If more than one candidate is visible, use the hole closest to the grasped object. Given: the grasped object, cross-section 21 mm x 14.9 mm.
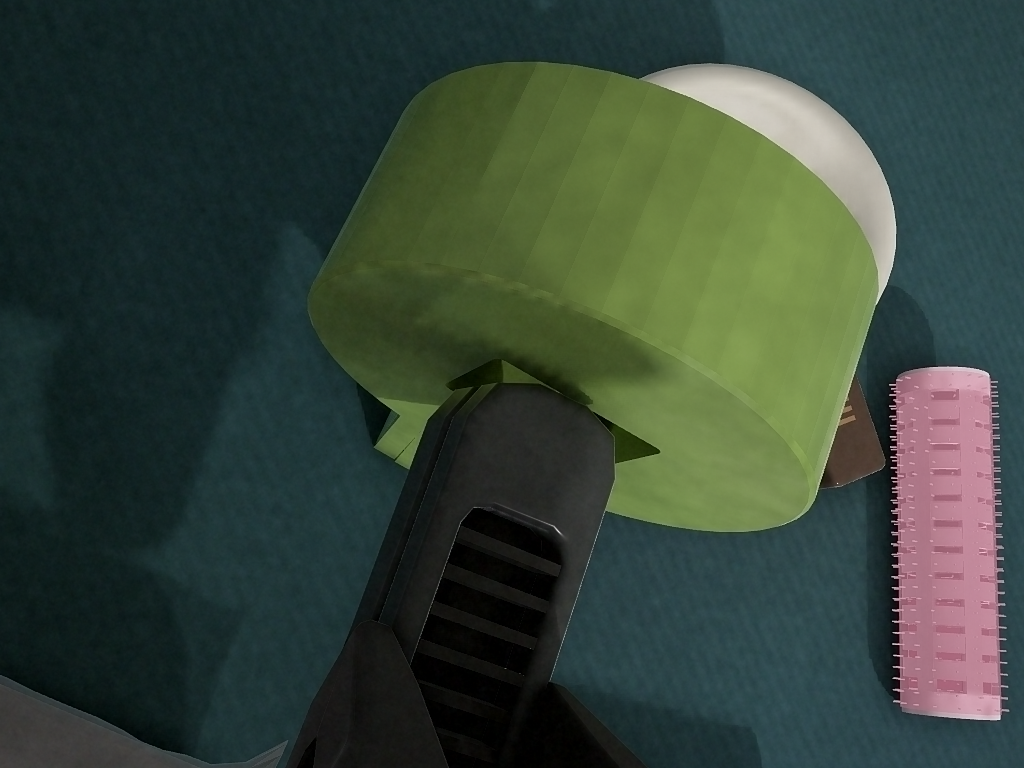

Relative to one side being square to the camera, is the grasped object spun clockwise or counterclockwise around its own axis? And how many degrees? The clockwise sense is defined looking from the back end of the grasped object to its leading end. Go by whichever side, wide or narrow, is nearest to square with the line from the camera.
clockwise, 24°

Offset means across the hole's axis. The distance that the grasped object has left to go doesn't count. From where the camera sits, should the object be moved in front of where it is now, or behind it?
behind

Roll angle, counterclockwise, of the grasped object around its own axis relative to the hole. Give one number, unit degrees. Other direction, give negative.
-4

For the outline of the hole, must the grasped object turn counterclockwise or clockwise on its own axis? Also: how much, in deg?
counterclockwise, 4°

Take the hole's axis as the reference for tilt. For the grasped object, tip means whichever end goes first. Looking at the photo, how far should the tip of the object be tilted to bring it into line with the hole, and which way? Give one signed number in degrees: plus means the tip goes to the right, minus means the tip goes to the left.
4°

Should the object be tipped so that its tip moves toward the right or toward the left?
Its tip should move toward the right.

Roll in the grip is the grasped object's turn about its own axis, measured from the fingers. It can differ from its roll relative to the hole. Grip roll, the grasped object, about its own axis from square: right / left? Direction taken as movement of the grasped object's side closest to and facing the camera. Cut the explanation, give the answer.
right

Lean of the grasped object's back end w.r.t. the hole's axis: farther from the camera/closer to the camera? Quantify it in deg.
farther, 7°

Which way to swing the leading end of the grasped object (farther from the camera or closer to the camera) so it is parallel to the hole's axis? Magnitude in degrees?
farther, 7°
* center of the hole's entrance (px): (549, 417)
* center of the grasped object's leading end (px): (537, 397)
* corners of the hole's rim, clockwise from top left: (442, 385), (497, 356), (664, 452), (592, 468)
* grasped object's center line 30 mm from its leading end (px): (458, 626)
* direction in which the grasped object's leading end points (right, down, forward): [0.33, -0.92, 0.23]
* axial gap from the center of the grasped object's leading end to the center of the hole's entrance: 2.4 mm
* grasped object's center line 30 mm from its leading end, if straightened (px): (443, 619)
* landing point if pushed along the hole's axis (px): (544, 381)
